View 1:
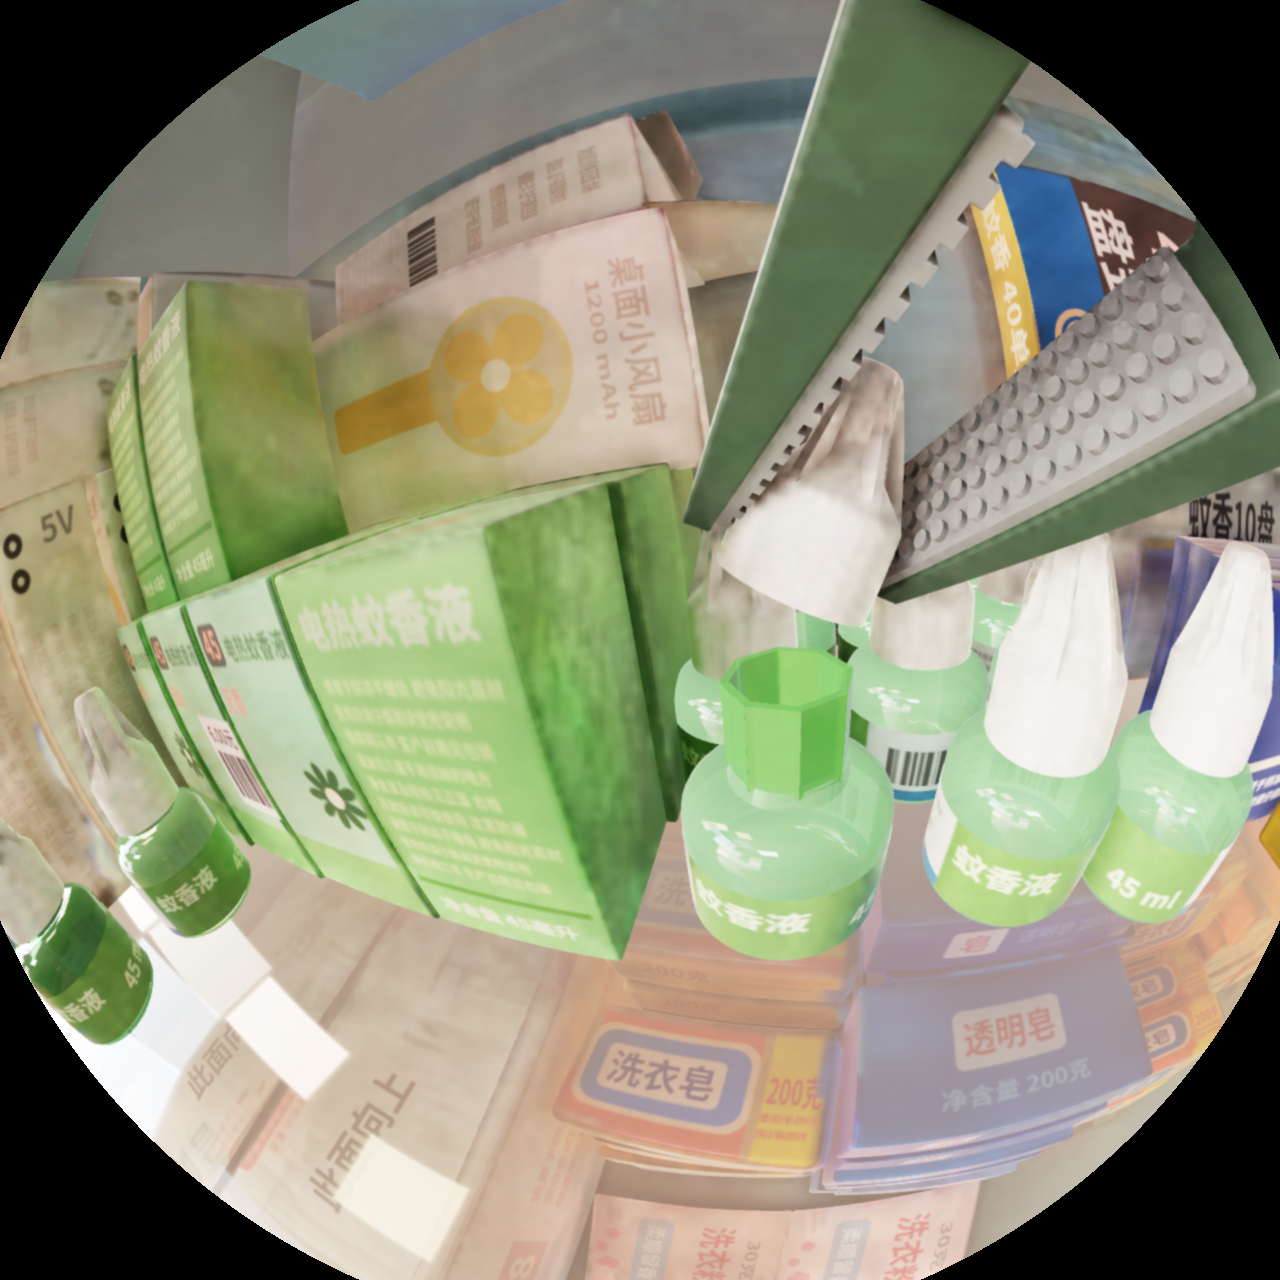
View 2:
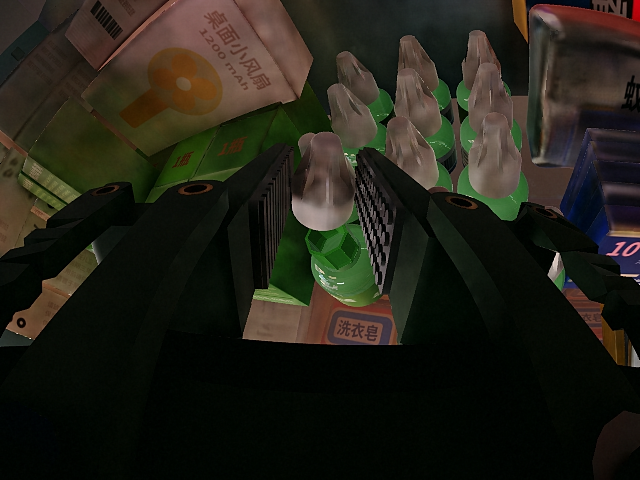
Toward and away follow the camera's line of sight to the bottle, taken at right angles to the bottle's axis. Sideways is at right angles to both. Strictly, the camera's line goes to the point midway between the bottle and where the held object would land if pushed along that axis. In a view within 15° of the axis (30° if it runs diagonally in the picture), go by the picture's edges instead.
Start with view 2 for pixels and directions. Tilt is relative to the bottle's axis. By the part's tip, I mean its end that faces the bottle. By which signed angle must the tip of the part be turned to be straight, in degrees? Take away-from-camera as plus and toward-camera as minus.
-16°

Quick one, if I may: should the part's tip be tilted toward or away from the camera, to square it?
Toward

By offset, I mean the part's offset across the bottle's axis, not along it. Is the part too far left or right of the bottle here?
right

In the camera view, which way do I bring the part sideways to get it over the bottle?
To the left

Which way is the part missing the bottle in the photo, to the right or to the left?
It's missing it to the right.

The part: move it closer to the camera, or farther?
Closer

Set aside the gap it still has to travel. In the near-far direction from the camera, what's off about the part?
It's too far from the camera.

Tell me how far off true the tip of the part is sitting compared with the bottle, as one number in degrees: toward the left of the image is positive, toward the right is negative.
21°

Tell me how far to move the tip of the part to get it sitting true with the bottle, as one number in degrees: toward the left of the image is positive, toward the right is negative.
-21°

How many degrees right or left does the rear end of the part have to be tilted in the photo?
21° left.
